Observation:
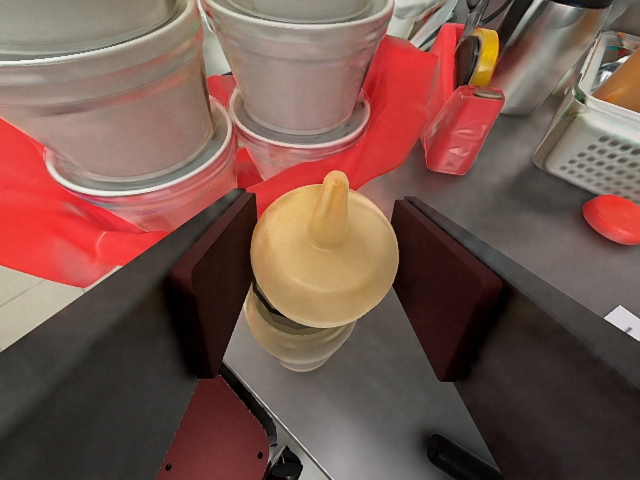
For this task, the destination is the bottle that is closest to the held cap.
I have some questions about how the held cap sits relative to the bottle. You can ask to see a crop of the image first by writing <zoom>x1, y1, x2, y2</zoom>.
<zoom>190, 100, 450, 360</zoom>
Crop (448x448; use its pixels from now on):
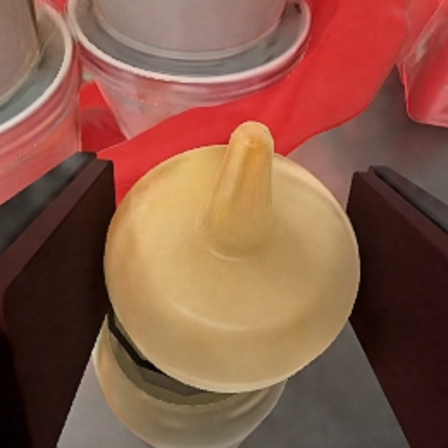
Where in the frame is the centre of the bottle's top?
[194, 290]
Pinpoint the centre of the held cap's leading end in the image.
[228, 276]
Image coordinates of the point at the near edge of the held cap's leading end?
[223, 393]
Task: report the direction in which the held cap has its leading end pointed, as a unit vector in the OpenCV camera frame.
[-0.05, 0.43, 0.90]
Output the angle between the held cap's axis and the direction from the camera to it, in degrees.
21.1
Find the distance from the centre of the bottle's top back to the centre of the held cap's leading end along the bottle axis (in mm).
7.5
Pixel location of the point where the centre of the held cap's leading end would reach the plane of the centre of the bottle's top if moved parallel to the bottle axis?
[226, 292]
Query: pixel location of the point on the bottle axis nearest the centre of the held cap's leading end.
[193, 274]
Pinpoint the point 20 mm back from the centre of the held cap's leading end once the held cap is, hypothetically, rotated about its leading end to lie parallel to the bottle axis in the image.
[237, 217]
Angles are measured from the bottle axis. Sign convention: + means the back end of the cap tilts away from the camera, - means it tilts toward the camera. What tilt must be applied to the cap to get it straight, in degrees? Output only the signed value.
+5.6
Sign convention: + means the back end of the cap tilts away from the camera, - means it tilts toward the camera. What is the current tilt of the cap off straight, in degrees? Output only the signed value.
-5.6
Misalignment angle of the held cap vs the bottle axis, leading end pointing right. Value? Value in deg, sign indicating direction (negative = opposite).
0.0
